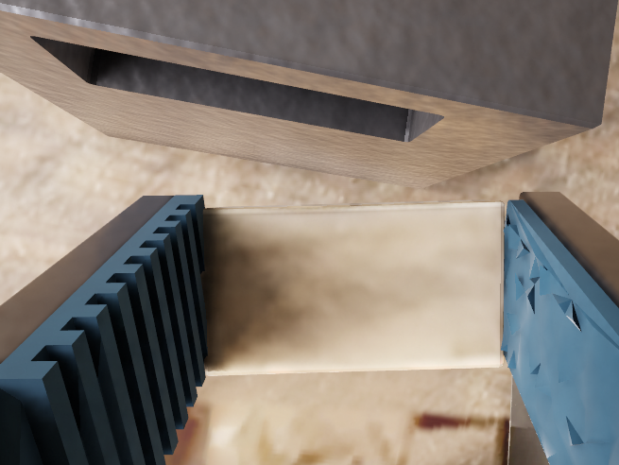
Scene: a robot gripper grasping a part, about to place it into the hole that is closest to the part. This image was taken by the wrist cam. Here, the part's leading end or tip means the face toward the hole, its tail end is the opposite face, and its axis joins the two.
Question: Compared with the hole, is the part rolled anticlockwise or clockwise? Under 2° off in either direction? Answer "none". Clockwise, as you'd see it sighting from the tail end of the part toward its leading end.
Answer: anticlockwise
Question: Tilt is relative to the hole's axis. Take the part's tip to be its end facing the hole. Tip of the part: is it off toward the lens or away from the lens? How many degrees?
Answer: Toward the lens, 5°
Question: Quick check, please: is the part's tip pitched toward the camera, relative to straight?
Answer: Yes
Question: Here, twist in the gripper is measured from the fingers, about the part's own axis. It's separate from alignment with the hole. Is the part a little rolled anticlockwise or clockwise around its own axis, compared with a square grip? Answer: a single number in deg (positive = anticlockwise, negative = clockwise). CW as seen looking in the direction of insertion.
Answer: 0
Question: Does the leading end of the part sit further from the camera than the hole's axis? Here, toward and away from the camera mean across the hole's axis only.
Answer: yes
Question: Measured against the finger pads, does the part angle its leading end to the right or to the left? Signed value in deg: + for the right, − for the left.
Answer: -1
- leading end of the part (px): [351, 202]
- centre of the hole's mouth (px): [253, 98]
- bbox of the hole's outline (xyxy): [27, 34, 446, 142]
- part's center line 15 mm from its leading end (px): [355, 298]
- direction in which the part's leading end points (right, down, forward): [-0.03, -1.00, -0.08]
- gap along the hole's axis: 10.3 mm
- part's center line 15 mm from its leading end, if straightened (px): [337, 298]
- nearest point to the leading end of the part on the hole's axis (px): [241, 177]
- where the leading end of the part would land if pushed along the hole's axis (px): [361, 137]
